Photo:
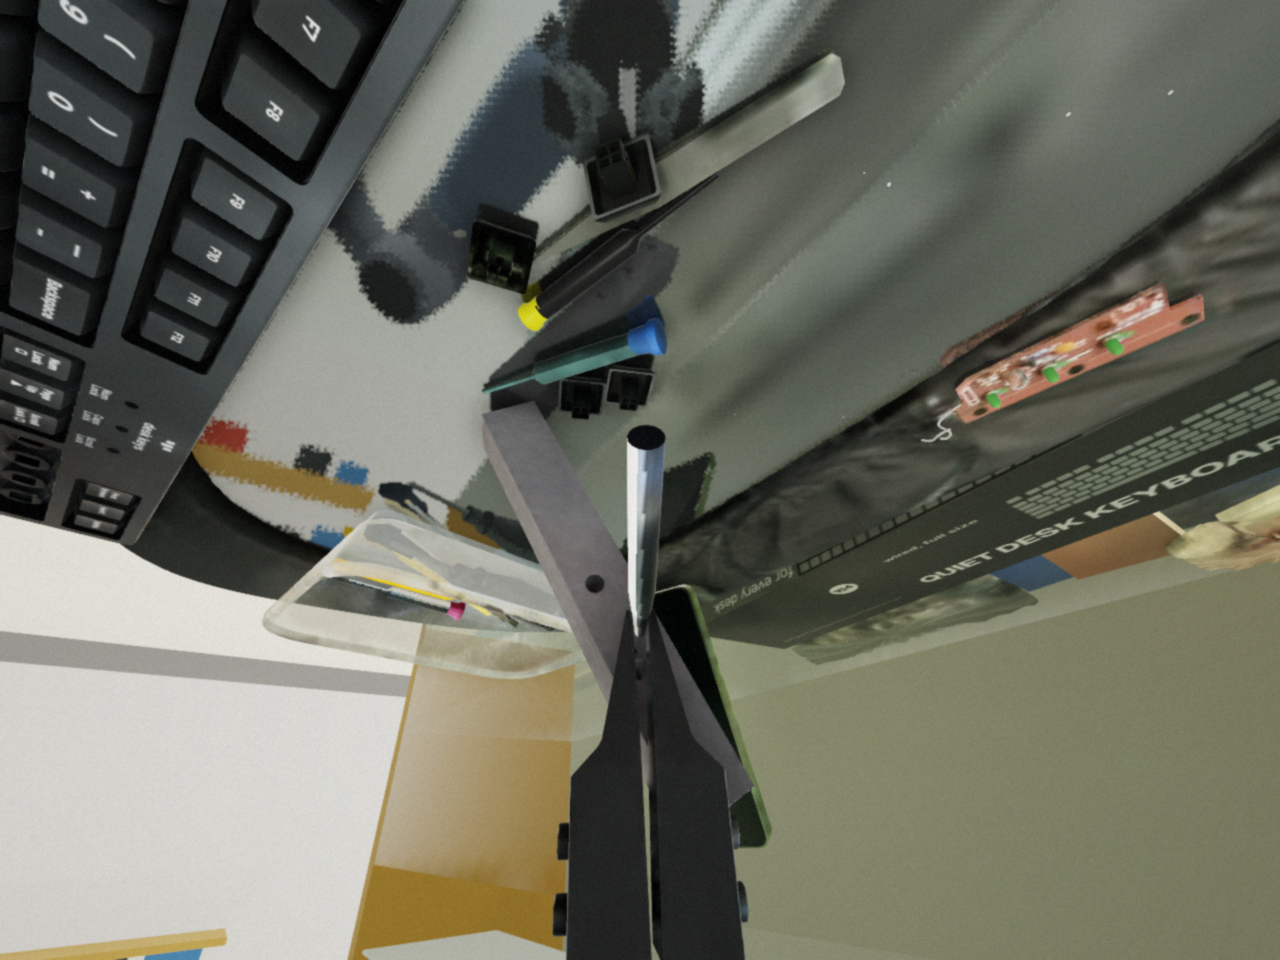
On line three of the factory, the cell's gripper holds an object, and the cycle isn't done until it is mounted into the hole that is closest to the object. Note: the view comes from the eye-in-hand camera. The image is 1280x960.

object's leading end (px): (640, 631)
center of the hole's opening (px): (640, 669)
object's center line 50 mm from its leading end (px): (644, 493)
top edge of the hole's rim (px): (640, 658)
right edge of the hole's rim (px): (650, 669)
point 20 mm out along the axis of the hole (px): (656, 649)
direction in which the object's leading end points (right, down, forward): [-0.01, 0.70, 0.71]
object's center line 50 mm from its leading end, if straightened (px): (703, 535)
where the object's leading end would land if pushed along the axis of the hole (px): (622, 659)
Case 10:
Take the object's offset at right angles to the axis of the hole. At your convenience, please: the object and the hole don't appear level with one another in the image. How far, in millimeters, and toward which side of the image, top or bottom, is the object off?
Toward the top, 2.5 mm
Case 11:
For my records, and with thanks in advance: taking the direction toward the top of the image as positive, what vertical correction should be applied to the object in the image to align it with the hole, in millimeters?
-2.5 mm
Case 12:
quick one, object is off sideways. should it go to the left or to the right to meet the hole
to the right
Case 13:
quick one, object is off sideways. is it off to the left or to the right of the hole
to the left
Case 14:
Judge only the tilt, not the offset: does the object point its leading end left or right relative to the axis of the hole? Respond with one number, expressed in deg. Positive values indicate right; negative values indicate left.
11
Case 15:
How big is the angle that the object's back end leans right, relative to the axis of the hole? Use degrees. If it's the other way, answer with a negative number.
-11
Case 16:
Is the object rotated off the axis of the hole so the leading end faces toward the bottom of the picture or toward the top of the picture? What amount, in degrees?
down, 9°
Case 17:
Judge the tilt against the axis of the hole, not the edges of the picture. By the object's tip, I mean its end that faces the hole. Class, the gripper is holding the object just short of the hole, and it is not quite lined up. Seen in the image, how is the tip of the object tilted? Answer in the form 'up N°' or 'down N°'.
down 9°
